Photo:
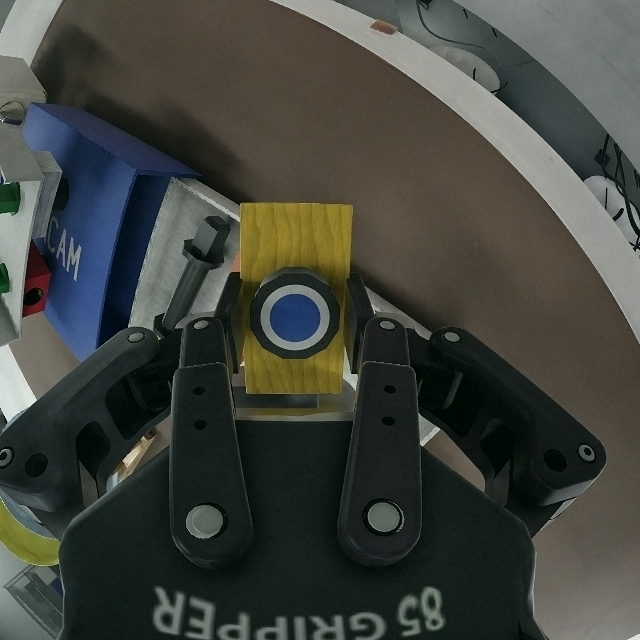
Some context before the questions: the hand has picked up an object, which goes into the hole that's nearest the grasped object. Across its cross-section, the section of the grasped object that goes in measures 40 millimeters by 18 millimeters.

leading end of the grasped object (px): (293, 383)
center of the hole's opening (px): (272, 397)
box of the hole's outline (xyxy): [223, 386, 319, 408]
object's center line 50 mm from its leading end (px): (294, 270)
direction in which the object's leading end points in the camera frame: [-0.03, 0.95, 0.32]
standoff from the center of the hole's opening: 6.0 mm
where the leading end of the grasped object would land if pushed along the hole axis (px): (294, 395)
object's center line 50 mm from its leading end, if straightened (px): (291, 270)
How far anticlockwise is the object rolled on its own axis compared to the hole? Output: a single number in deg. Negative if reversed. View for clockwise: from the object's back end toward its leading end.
+2.6
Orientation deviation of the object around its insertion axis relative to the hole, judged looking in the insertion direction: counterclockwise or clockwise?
counterclockwise
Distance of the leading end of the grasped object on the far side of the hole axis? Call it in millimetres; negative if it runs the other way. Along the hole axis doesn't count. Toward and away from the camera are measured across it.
+0.7
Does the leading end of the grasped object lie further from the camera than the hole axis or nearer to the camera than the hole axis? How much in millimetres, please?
further, 0.7 mm
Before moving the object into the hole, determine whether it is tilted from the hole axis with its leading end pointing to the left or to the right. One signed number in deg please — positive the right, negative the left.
-1.2
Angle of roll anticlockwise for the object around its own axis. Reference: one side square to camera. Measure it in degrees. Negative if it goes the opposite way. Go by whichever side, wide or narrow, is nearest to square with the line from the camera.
+0.8
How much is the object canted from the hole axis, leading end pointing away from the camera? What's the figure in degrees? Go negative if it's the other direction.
+1.4
